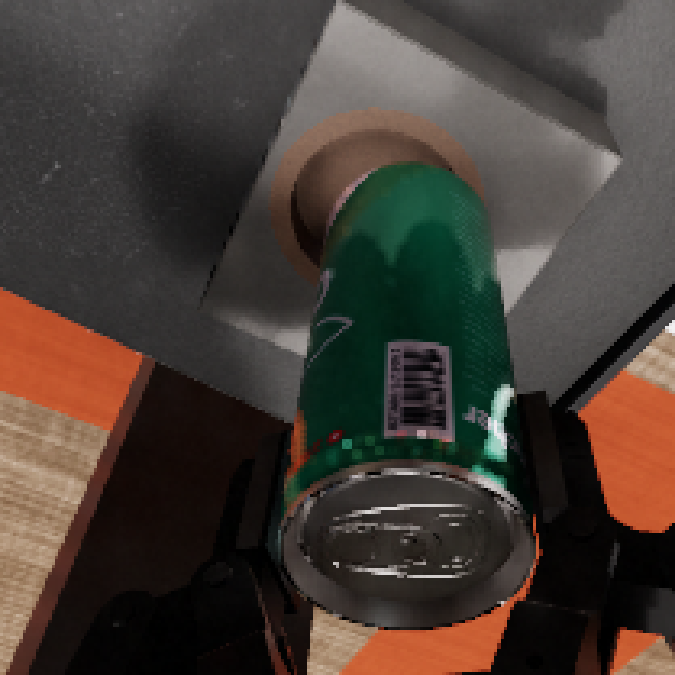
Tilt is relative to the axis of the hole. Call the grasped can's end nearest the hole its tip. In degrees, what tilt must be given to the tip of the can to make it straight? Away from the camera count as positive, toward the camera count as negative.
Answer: +2°
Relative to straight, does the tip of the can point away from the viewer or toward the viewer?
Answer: toward
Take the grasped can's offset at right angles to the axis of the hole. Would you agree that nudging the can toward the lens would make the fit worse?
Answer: No
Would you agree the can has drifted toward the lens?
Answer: No
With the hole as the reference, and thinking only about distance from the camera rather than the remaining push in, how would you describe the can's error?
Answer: Further from the camera than the target
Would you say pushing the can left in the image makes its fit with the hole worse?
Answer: No
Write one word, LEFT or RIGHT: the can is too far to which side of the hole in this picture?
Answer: RIGHT
